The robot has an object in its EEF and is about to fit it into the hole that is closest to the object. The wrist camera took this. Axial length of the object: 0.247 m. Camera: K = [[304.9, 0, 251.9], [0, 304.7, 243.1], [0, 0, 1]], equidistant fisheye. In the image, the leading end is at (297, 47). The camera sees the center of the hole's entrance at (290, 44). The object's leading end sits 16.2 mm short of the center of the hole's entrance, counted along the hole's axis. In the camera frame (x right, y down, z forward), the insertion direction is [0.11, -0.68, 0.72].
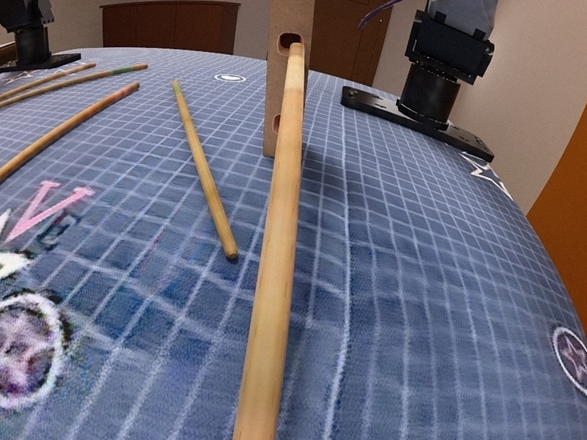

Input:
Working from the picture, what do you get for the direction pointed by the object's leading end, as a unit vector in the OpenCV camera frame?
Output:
[0.14, -0.82, 0.55]
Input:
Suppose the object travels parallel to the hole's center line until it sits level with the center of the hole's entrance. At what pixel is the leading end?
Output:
(296, 44)
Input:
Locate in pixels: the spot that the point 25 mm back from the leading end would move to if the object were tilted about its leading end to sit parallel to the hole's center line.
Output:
(298, 54)
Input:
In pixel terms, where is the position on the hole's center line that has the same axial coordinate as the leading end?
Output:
(290, 47)
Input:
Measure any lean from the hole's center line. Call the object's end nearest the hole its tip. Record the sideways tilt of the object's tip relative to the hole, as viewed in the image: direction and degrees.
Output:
Right, 2°
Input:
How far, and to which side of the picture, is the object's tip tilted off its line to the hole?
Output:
2° to the right
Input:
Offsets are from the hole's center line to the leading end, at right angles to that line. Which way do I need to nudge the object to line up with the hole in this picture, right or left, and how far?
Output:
Left, 3.3 mm
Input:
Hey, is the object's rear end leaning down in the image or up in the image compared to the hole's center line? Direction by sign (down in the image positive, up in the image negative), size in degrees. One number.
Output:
+13
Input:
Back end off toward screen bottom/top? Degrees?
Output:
Toward screen bottom, 13°
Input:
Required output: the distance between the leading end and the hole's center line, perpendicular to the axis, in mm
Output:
3.3 mm
